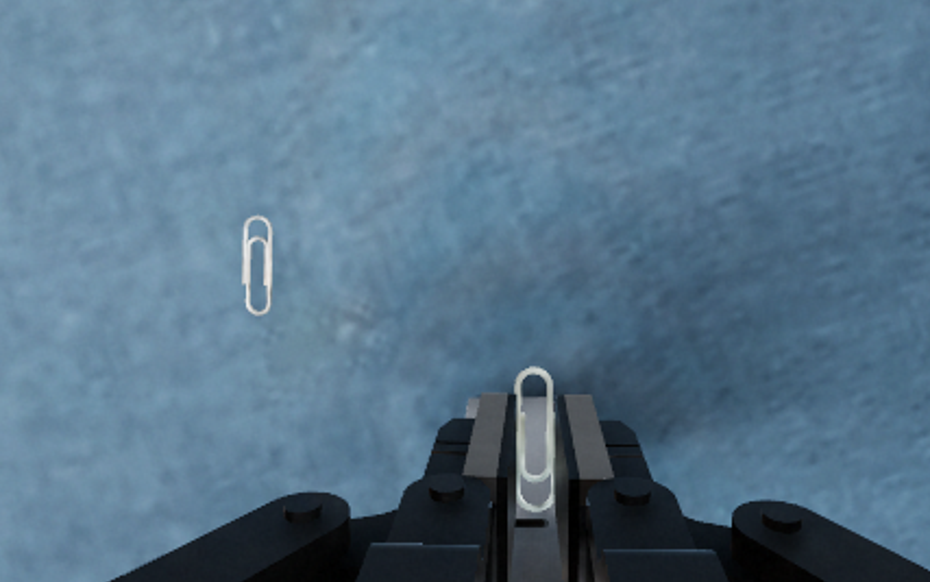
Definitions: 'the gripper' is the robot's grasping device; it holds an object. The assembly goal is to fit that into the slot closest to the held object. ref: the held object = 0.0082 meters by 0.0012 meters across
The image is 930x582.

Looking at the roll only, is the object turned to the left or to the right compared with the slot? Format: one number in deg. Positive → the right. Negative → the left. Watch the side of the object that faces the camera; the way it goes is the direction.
4
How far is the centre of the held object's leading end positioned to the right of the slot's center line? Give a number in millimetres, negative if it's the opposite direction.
3.3
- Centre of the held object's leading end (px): (535, 511)
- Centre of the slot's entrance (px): (518, 523)
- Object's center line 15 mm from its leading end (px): (536, 436)
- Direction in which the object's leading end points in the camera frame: [0.00, 0.99, 0.11]
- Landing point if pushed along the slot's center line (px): (535, 523)
